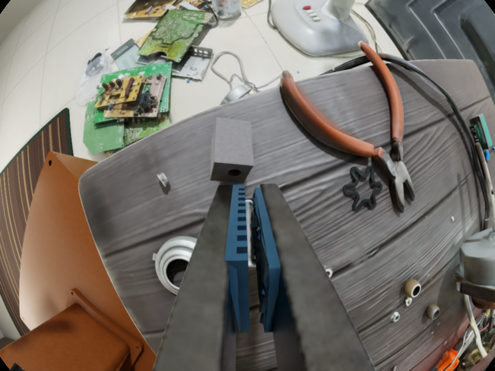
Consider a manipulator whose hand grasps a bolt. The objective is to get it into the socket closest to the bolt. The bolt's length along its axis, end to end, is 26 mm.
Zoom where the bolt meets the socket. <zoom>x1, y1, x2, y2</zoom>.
<zoom>170, 130, 320, 280</zoom>
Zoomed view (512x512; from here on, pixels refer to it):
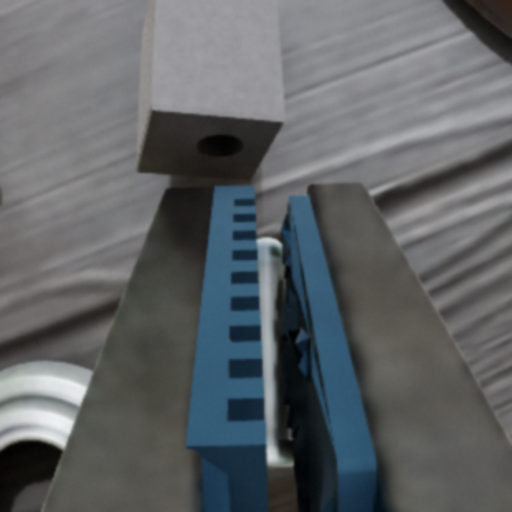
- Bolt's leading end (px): (264, 242)
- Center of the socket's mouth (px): (220, 146)
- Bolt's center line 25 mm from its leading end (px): (271, 457)
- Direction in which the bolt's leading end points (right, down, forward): [-0.03, -0.91, 0.42]
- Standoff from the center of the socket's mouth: 6 mm
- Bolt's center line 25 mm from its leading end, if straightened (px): (275, 457)
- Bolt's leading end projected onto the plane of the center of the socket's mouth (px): (262, 198)
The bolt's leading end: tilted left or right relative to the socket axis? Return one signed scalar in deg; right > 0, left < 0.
+1
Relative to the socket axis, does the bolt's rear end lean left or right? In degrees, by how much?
Left, 1°
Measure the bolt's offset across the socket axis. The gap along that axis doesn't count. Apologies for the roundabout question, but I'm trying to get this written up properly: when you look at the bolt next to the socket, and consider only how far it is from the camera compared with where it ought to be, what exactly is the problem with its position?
It's too far from the camera
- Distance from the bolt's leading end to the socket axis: 14 mm
